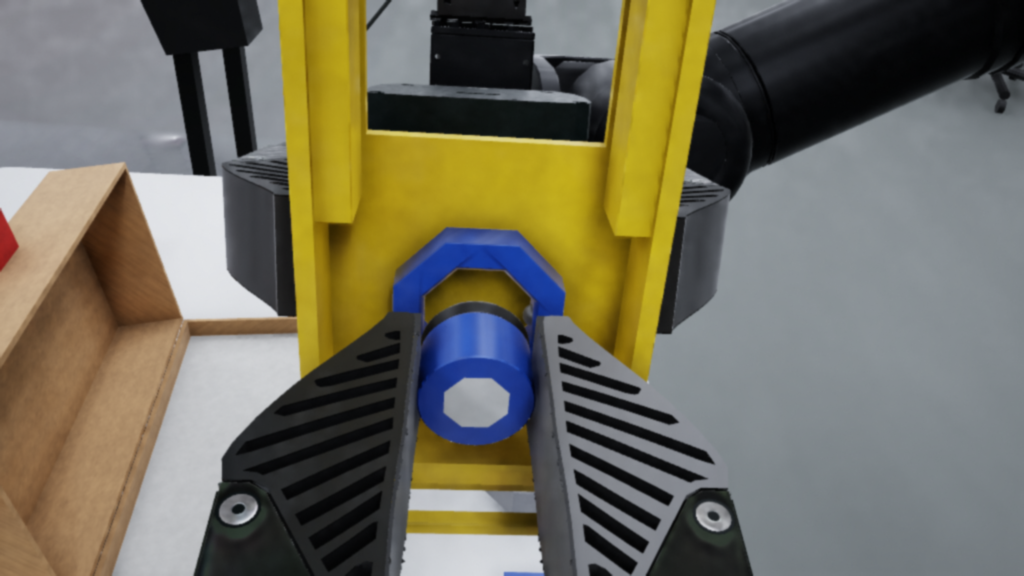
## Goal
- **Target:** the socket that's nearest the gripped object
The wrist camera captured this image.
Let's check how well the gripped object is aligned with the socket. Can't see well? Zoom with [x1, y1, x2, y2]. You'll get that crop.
[350, 210, 550, 410]
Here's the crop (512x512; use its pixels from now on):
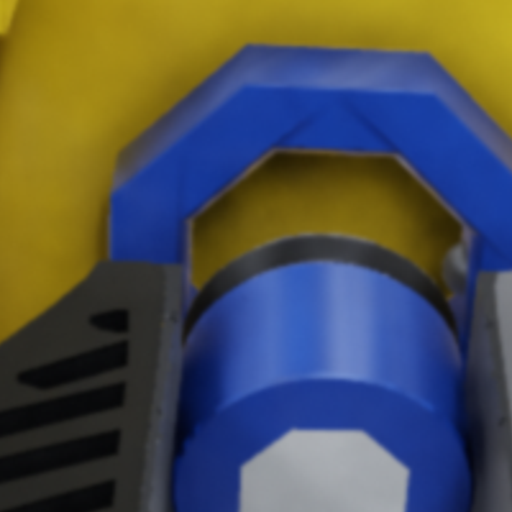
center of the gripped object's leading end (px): (319, 331)
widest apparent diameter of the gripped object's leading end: 261 px
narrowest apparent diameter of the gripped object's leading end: 207 px
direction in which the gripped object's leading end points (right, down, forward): [-0.05, -0.55, 0.83]
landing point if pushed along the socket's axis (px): (318, 288)
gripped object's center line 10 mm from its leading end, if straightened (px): (320, 399)
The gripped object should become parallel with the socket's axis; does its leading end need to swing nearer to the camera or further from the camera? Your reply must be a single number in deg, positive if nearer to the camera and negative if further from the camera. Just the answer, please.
-6
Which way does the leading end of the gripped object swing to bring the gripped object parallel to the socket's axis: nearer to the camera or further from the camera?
further
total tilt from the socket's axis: 6°
